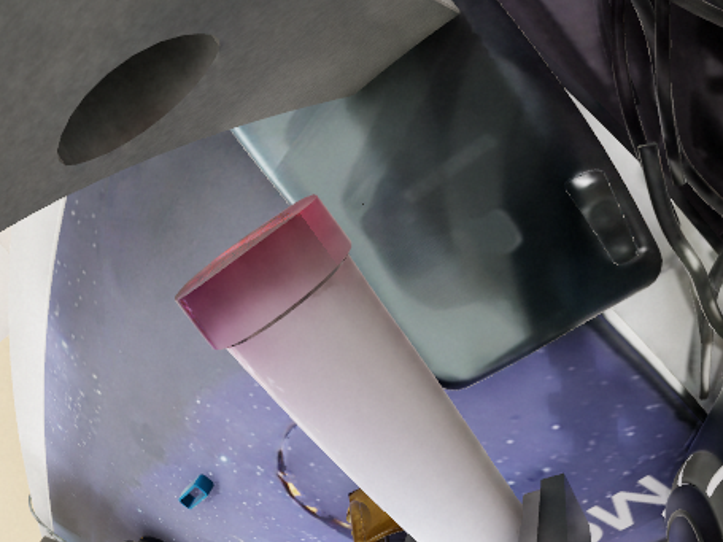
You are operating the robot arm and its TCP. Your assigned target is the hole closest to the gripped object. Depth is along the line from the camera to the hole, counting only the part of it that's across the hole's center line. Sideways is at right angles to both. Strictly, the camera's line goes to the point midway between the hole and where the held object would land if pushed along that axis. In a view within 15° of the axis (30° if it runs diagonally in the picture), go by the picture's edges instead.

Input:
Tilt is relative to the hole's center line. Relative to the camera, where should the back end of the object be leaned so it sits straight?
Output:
Toward the camera

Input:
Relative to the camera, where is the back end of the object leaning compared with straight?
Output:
Away from the camera

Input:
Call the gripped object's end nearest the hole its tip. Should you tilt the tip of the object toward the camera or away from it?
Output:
away

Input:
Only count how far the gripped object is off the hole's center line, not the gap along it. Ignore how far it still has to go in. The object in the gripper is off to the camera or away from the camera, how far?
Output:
Away from the camera, 3 mm.

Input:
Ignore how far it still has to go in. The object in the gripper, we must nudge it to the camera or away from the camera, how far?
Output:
To the camera, 3 mm.

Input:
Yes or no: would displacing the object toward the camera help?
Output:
Yes

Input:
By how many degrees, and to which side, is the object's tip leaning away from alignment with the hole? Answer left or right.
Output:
4.3 degrees, right

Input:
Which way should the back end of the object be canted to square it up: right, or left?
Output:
It should be canted right.
